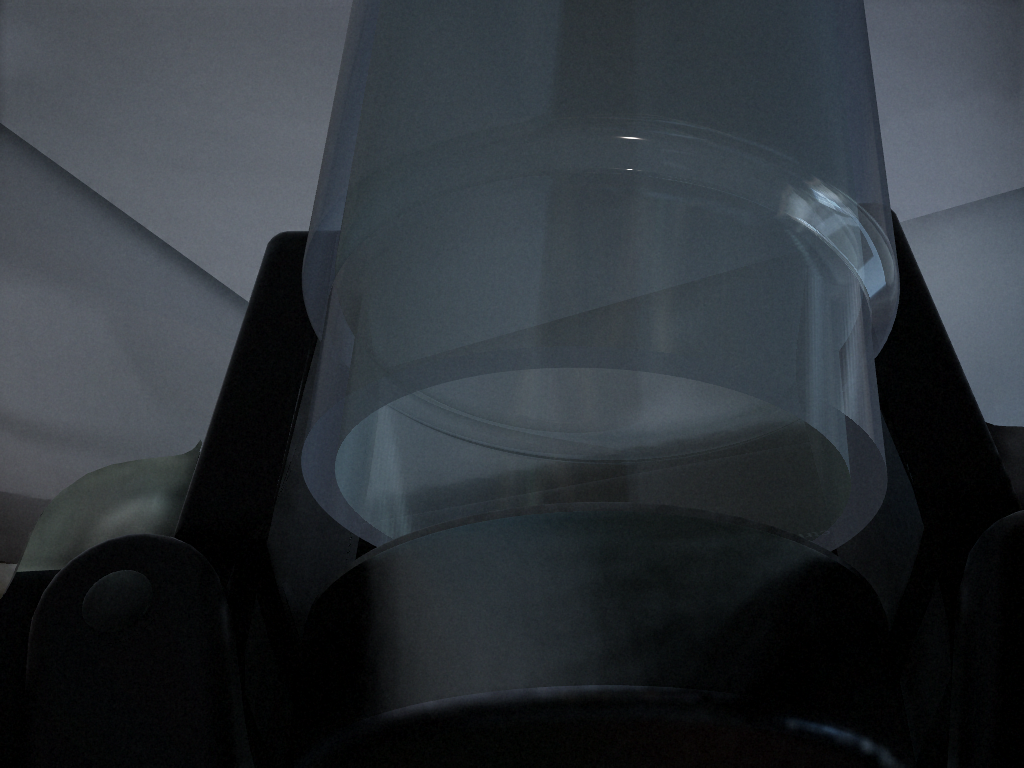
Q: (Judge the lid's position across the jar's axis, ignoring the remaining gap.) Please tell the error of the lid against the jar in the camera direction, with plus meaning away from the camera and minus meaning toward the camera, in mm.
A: +17.5 mm
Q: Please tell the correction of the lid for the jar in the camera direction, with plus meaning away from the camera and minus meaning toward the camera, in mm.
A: -17.5 mm
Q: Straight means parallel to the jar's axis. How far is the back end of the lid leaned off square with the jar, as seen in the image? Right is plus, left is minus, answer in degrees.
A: 3°
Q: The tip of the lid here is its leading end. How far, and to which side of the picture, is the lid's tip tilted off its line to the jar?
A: 3° to the left
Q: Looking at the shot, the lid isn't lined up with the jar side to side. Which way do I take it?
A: Left
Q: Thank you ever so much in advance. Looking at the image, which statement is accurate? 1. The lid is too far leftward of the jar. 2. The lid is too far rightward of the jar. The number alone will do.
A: 2
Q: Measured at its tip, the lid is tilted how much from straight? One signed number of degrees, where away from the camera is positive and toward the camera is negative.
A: +6°
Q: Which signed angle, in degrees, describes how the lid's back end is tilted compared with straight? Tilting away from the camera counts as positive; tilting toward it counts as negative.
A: -6°
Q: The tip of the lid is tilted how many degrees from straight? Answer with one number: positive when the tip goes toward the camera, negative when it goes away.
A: -6°
